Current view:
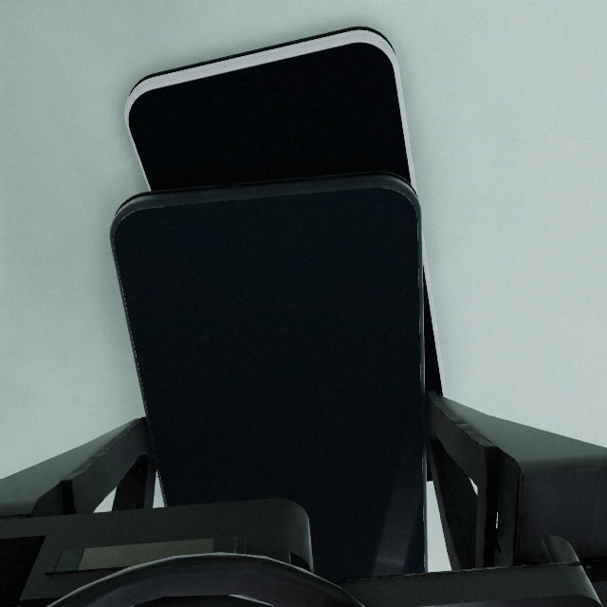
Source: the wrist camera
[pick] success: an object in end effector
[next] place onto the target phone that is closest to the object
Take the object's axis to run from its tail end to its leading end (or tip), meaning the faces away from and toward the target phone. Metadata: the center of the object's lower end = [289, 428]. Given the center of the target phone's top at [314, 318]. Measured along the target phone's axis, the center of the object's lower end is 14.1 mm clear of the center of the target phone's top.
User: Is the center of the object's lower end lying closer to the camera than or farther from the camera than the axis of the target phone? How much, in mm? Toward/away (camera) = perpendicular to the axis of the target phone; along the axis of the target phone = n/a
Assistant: 30 mm farther

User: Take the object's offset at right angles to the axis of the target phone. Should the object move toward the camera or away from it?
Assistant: toward
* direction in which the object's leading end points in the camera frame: [-0.03, -0.40, 0.91]
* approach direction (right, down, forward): [-0.01, -0.52, 0.85]
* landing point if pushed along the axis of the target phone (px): [289, 398]

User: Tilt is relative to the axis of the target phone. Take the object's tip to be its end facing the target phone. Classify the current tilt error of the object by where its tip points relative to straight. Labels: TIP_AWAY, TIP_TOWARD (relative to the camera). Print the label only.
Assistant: TIP_AWAY

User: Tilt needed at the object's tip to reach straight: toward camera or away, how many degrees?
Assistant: Toward, 7°
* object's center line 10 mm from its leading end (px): [289, 448]

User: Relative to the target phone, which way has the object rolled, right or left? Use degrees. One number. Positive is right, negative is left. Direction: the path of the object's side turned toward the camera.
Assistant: 8

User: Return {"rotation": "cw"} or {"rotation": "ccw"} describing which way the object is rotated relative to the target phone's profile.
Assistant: {"rotation": "cw"}
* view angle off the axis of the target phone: 33°

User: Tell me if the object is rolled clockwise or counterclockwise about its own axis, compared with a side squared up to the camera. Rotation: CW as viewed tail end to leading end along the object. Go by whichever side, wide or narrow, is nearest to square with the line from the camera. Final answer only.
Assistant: counterclockwise
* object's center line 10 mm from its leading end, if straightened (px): [289, 451]

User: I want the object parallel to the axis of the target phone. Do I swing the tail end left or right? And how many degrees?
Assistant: 1° left

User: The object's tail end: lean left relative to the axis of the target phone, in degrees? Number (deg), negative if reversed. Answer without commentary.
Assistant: -1
